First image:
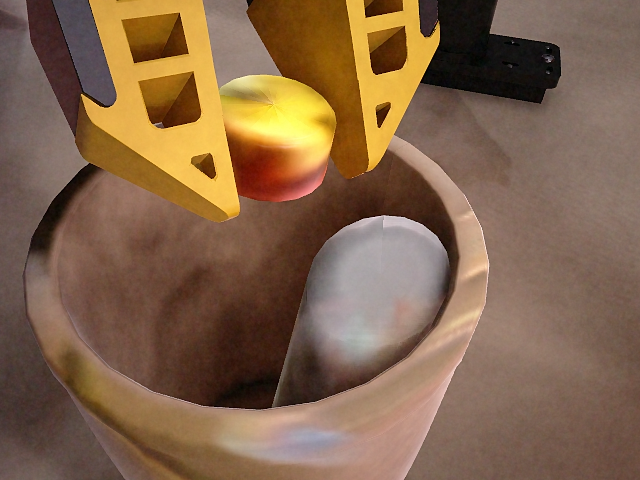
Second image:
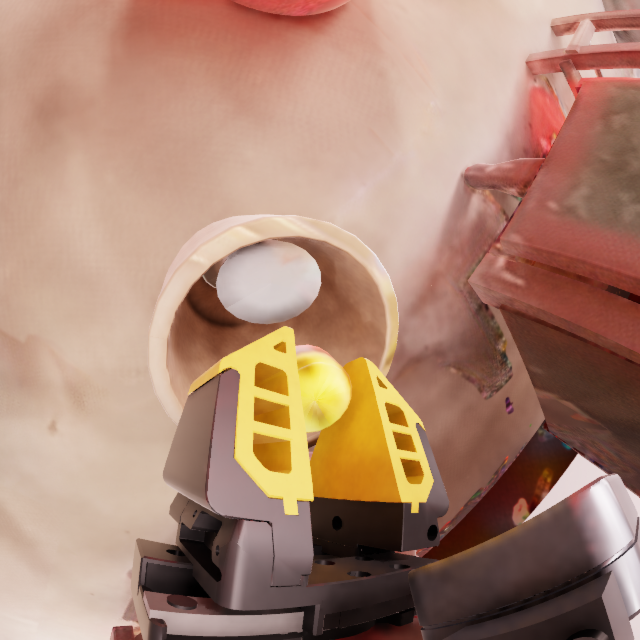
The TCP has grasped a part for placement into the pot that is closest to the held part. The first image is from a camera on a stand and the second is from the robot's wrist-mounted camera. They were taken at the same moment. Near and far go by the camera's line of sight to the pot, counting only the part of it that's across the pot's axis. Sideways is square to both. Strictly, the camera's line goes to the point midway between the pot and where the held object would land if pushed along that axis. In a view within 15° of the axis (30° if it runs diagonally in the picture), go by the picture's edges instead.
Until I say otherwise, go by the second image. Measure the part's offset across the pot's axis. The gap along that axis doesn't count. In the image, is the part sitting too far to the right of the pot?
No

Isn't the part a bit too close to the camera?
Yes

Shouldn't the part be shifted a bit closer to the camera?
No

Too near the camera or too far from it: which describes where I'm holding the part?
Too near the camera.

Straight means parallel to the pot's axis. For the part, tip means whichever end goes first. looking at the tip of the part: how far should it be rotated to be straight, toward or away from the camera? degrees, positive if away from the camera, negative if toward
-8°

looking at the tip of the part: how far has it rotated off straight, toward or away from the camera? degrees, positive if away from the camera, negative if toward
+8°
